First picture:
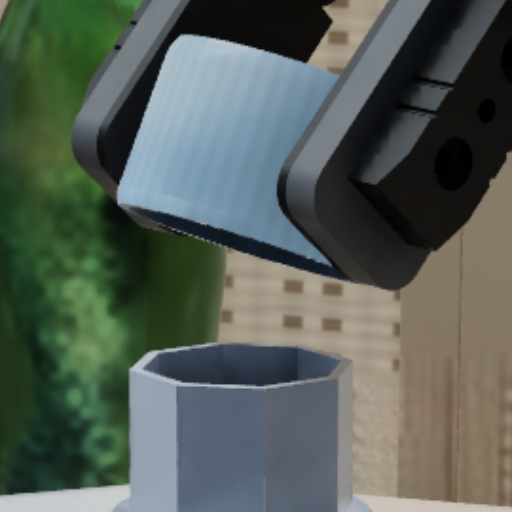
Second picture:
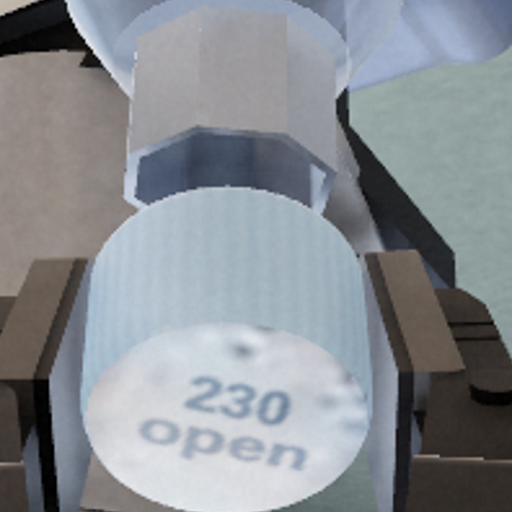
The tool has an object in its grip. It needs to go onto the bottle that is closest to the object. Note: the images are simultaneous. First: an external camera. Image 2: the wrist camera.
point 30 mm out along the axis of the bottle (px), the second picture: [221, 404]
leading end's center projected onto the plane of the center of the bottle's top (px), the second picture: [230, 186]
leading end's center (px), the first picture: [243, 244]
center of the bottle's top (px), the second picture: [228, 186]
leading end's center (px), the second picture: [227, 293]
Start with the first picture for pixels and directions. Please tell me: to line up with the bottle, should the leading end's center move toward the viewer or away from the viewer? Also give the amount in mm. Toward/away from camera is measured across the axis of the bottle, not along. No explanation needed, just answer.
0 mm
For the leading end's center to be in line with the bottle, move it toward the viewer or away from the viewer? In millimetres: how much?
0 mm
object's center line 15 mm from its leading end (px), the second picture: [226, 380]
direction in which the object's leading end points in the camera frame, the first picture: [-0.30, 0.95, -0.07]
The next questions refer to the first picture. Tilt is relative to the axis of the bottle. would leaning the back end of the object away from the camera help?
no
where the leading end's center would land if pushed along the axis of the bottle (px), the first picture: [243, 365]
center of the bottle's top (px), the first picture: [241, 364]
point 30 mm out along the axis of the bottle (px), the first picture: [241, 128]
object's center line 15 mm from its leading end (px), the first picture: [279, 130]
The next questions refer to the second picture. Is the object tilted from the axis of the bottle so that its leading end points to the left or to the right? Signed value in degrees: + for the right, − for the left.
-1
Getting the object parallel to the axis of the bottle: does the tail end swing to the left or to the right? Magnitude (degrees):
left, 1°
